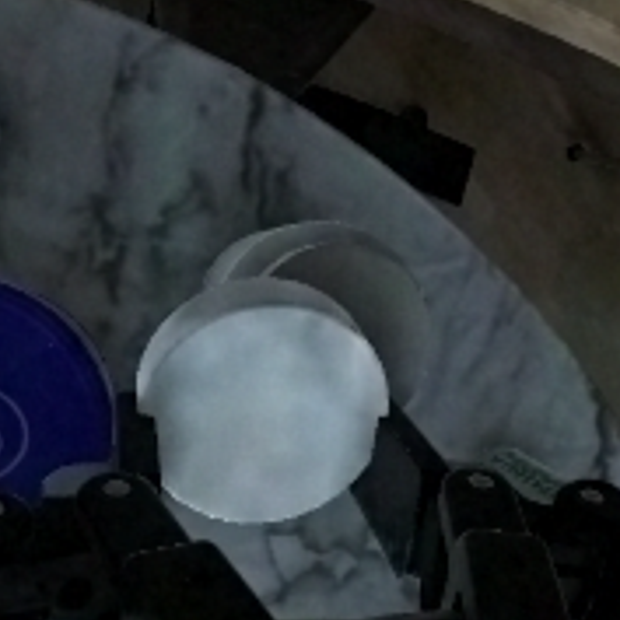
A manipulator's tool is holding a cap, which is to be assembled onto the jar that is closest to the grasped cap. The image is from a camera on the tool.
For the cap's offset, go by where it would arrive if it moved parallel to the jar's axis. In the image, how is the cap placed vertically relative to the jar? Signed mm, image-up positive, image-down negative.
-8.8 mm
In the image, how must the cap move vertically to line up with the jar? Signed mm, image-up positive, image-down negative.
+8.8 mm
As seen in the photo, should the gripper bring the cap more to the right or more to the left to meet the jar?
It should bring it more to the right.
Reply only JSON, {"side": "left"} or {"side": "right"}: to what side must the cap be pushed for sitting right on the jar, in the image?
{"side": "right"}
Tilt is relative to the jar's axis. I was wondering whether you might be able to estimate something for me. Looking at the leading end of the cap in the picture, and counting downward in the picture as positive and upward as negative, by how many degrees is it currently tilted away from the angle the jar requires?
-17°
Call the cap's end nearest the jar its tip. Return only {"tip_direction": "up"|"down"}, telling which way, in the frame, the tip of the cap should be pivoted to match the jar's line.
{"tip_direction": "down"}
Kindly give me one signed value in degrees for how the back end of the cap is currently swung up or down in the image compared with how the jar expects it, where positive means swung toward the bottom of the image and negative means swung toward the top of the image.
+17°
